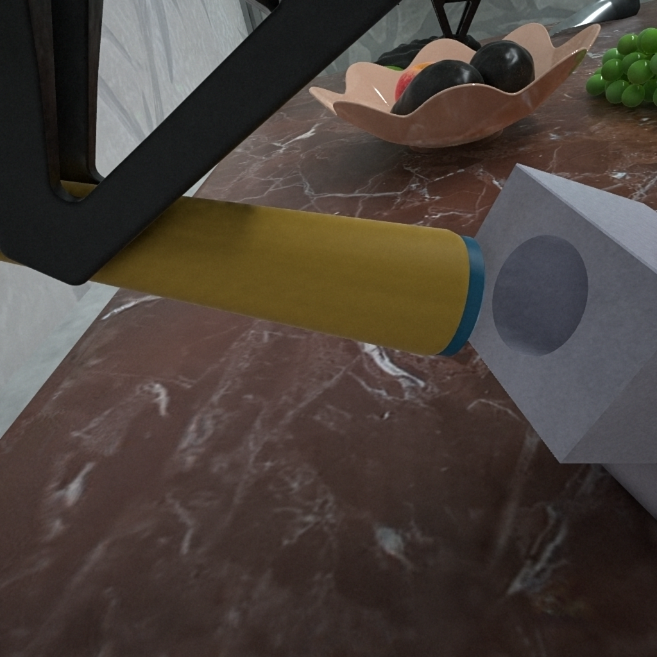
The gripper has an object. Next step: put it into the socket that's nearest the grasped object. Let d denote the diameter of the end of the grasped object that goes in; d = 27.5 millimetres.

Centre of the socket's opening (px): (535, 295)
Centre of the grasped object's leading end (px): (459, 297)
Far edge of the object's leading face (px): (437, 293)
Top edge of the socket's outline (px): (548, 234)
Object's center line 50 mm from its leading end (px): (229, 257)
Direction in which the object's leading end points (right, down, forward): [0.97, 0.15, 0.20]
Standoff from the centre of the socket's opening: 21.5 mm
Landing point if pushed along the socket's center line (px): (530, 309)
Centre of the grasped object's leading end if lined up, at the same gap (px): (463, 282)
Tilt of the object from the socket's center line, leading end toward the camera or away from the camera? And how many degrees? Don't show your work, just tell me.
Toward, 15 degrees
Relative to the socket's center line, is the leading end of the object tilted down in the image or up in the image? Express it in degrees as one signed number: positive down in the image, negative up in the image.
0
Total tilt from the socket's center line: 15 degrees
